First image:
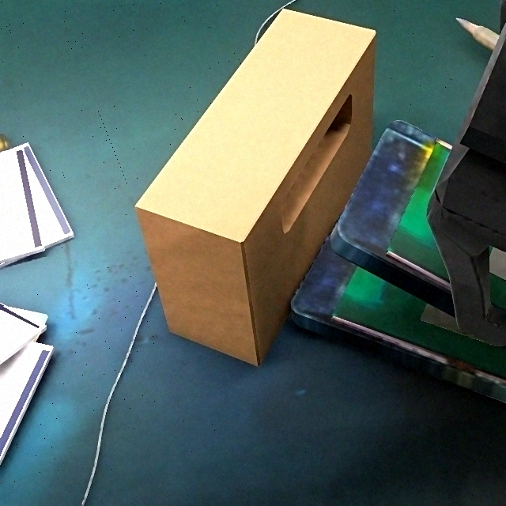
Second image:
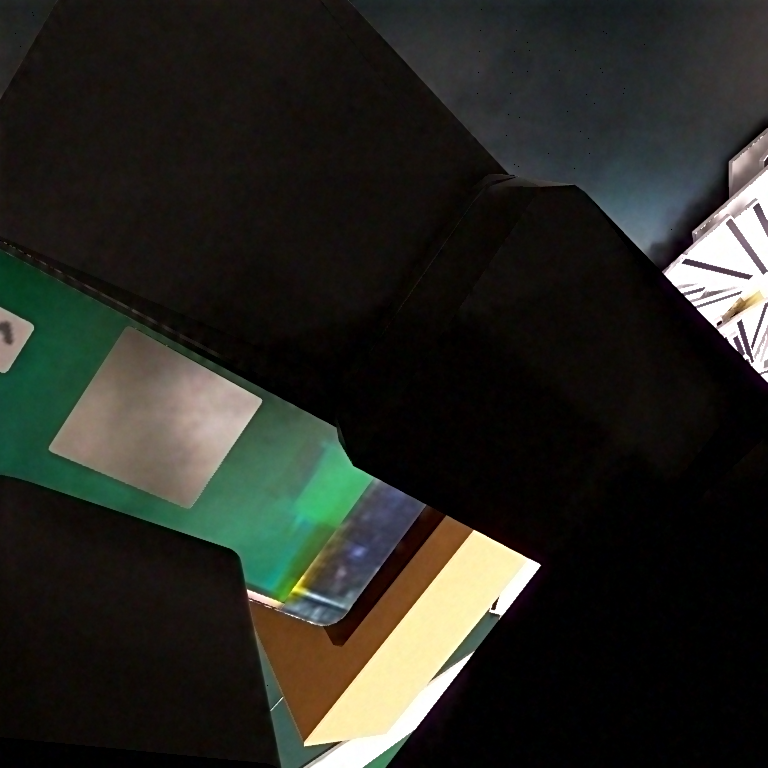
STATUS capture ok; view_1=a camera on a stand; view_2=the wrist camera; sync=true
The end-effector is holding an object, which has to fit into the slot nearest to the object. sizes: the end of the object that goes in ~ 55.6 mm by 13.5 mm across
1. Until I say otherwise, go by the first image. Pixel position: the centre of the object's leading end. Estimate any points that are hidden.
(359, 179)
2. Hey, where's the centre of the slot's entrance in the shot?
(318, 162)
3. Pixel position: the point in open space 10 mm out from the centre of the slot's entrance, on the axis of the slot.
(345, 170)
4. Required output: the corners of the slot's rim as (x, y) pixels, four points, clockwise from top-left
(352, 90), (351, 126), (283, 239), (280, 204)
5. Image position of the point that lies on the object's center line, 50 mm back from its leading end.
(495, 252)
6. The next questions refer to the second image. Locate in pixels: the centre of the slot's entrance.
(384, 548)
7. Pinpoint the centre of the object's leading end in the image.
(394, 528)
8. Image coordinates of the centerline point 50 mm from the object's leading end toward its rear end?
(210, 435)
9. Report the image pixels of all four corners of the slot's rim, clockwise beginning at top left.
(429, 450), (468, 487), (337, 652), (310, 603)
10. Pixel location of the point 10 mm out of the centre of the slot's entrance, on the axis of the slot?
(363, 542)
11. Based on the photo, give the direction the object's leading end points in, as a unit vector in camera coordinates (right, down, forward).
[0.76, 0.50, 0.42]
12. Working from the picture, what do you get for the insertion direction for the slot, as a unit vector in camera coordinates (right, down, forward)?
[0.60, 0.39, 0.70]
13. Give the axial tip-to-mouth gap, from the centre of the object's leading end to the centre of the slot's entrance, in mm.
21 mm
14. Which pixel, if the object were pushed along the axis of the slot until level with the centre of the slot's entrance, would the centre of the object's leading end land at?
(438, 543)
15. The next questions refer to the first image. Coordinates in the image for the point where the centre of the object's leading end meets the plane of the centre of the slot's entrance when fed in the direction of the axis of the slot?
(301, 162)
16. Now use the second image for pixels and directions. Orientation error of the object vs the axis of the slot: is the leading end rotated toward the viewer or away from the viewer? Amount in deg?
Toward, 18°
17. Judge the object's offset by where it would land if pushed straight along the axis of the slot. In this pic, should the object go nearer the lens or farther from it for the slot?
Farther
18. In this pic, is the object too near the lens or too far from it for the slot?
Too near
